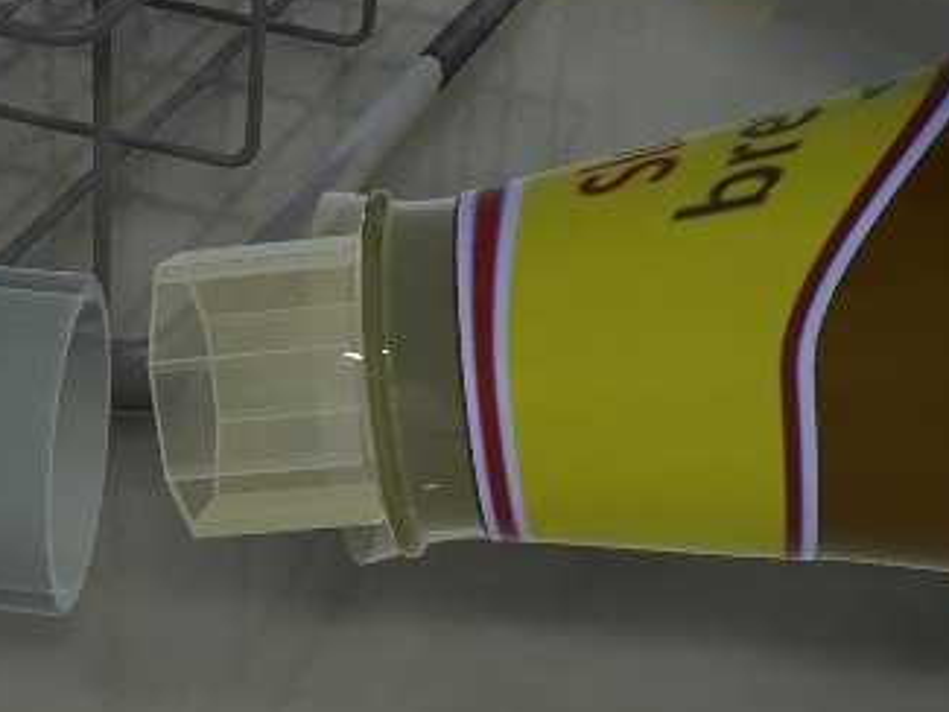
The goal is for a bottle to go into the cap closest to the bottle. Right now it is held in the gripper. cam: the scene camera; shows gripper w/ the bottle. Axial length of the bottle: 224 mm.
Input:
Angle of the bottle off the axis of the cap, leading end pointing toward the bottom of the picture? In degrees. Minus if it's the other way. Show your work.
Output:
Leading end at [186, 394]
50 mm back along its center line: [737, 343]
If it were straight, that would be at [729, 450]
The difference has a component of 104.6 px toward the top of the picture
At about 11.21 px/mm, that's 104.6 / 11.21 = 9.3 mm
Its rear end leans asin(9.3 / 50) = 11° that way, so its leading end points toward the bottom of the picture
Answer: 11

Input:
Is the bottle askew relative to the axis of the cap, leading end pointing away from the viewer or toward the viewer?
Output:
Away
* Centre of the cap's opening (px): [80, 447]
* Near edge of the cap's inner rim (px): [52, 447]
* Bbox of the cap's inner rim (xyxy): [50, 297, 107, 595]
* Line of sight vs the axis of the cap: 80°
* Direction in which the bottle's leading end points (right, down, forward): [-0.99, 0.07, 0.13]
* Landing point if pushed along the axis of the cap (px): [79, 383]
